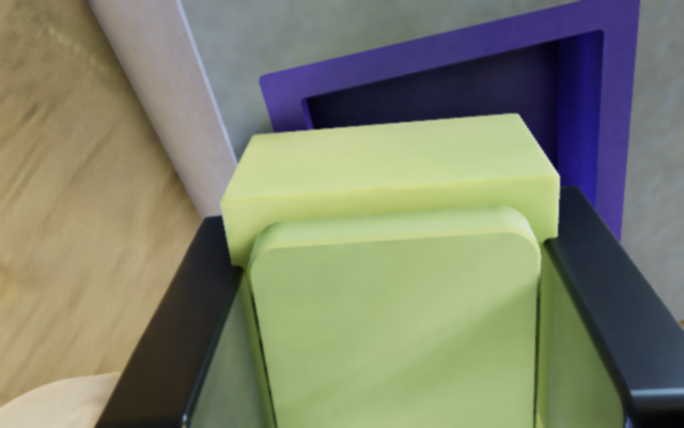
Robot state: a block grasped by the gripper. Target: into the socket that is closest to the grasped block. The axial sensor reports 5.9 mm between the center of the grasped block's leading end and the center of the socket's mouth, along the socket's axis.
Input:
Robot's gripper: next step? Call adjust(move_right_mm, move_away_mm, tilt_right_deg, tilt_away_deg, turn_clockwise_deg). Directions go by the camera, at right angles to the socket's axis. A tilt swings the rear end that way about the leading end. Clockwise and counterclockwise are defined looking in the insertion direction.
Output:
adjust(11.1, 0.1, 4, 14, -6)
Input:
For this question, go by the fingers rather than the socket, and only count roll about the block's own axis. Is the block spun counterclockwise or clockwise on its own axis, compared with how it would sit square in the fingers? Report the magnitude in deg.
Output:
0.7° clockwise
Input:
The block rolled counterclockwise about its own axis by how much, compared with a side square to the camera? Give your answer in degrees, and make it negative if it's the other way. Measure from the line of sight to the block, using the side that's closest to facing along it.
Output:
+0.9
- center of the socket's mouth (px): (463, 187)
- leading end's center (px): (392, 242)
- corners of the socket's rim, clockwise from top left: (299, 99), (604, 28), (592, 256), (355, 309)
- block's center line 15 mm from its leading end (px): (395, 307)
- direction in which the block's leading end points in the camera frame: [0.04, -0.43, 0.90]
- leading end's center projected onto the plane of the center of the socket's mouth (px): (384, 214)
